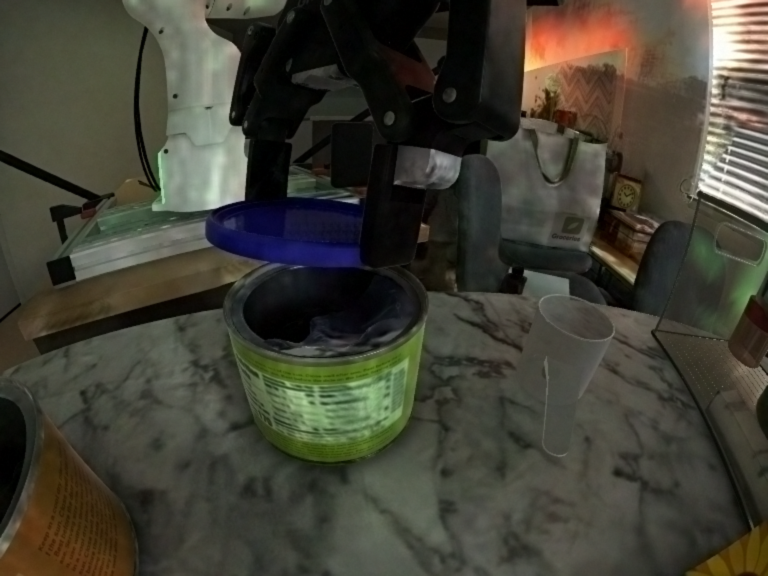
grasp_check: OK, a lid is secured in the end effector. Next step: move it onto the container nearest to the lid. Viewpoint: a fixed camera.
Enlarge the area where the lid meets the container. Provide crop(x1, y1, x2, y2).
crop(120, 110, 500, 490)
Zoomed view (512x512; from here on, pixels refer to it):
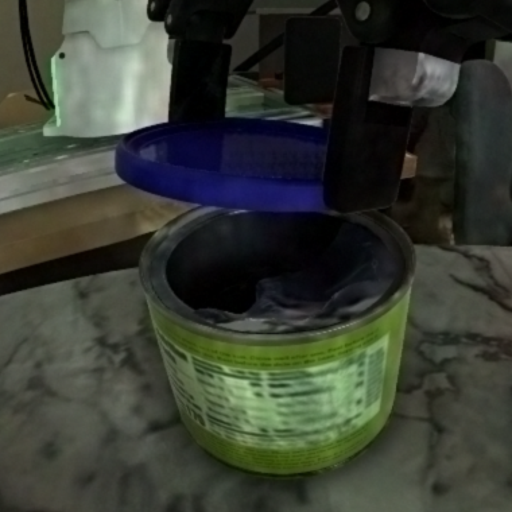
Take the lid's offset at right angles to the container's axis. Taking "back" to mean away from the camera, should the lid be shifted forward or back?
forward
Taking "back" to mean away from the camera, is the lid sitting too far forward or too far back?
too far back
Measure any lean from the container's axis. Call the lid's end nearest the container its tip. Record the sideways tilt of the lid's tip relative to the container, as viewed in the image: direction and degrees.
Left, 6°
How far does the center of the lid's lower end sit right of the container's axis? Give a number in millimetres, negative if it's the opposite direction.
-4.9
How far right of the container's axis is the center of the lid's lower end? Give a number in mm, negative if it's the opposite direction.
-4.9
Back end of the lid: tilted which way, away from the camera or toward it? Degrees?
Away from the camera, 5°
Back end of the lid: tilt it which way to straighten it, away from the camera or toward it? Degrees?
Toward the camera, 5°
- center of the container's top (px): (276,244)
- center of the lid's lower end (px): (257,164)
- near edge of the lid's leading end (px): (257,215)
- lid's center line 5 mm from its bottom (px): (258,148)
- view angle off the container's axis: 61°
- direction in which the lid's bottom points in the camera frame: [-0.14, 0.91, 0.39]
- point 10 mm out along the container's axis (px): (275,214)
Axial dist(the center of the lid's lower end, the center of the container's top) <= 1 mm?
no
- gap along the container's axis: 20.3 mm
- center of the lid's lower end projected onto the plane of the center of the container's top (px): (260,223)
